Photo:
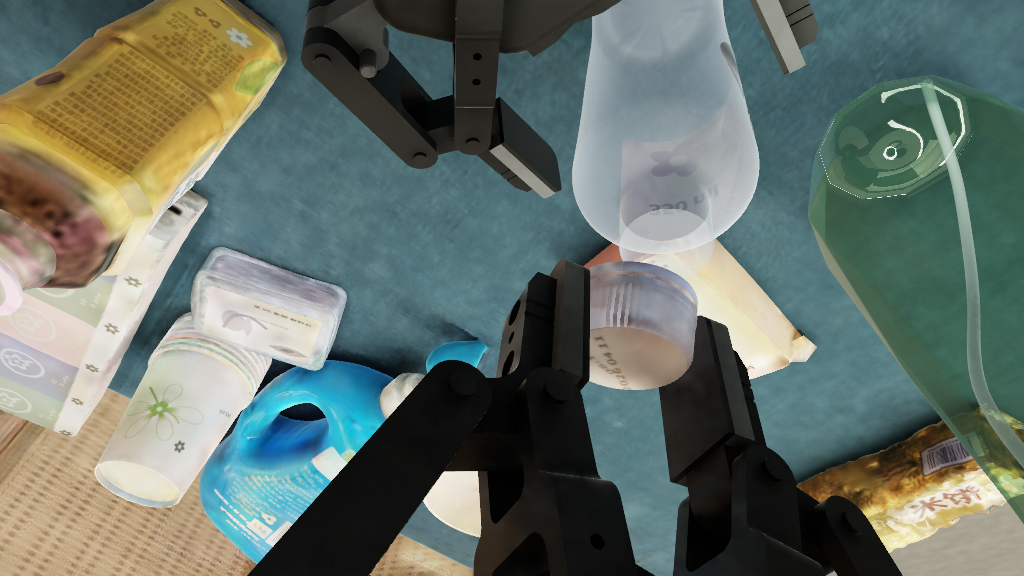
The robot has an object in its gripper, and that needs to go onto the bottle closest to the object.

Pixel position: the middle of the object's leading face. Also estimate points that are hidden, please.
(630, 301)
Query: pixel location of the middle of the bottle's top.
(666, 246)
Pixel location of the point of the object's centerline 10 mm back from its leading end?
(627, 334)
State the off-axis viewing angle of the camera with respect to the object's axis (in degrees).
55
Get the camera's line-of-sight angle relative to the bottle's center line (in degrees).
38
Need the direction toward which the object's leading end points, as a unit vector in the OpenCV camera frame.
[0.17, -0.80, 0.57]
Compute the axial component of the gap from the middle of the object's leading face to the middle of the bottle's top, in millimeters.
18.8
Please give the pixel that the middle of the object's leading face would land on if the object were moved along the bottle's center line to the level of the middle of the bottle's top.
(629, 254)
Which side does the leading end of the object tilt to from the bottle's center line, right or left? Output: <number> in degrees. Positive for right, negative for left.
6
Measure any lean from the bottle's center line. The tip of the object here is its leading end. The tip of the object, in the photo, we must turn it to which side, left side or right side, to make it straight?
left
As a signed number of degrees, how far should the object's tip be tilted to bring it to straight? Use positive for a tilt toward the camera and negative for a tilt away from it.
-12°
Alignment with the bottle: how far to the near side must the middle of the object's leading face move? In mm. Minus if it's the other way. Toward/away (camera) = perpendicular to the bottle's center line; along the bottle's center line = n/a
1.9
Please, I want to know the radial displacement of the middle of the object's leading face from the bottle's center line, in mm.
10.2
